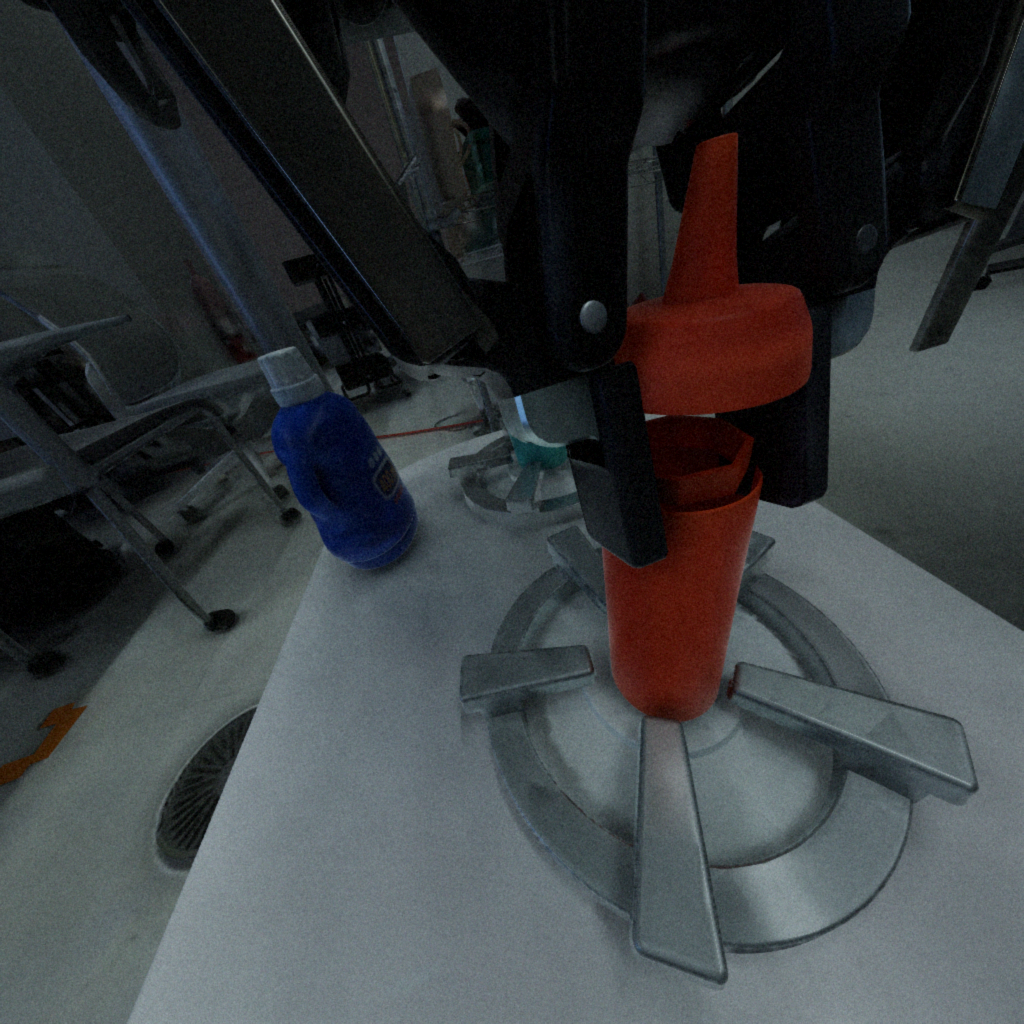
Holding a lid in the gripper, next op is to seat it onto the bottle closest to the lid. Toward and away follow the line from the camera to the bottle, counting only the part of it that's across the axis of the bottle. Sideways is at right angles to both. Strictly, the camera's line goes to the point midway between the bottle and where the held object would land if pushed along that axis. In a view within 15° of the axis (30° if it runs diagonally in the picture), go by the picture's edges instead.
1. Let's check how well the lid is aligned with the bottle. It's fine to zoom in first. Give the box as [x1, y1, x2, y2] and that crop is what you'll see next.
[390, 10, 920, 540]
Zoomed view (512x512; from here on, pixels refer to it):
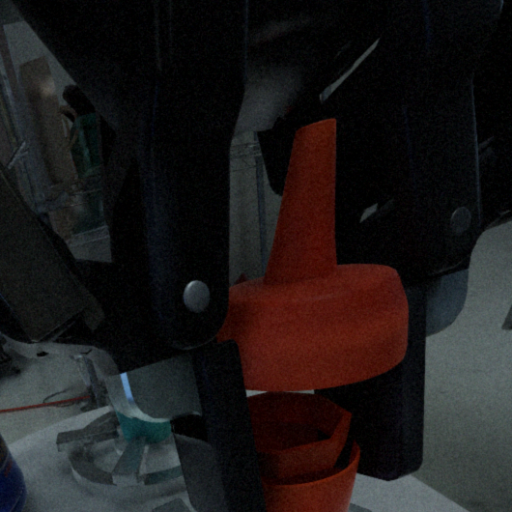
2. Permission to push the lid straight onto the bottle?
Yes. It's lined up and straight, so push it straight on.
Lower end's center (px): [289, 356]
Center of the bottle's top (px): [275, 418]
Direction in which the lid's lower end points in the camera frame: [0.20, 0.78, 0.59]
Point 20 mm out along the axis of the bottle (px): [281, 325]
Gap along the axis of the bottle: 15 mm
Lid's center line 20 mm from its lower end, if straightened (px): [300, 232]
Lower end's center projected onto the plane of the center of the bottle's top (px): [284, 422]
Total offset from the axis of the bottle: 3 mm
